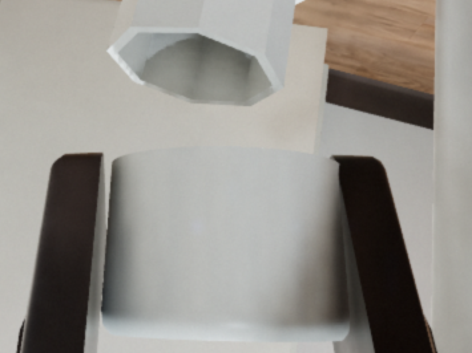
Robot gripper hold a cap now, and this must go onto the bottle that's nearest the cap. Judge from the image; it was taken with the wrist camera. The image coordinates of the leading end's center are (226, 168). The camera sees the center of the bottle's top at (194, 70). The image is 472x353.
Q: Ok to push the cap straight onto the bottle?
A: No. Tilt the cap's back end 11.3° left and 7.9° towards the camera, pivoting on its leading end. Move the cap 6.8 mm left and 3.7 mm towards the camera. Then guide it straight on.
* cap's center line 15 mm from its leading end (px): (225, 298)
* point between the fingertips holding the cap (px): (221, 200)
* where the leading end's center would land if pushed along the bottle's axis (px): (240, 91)
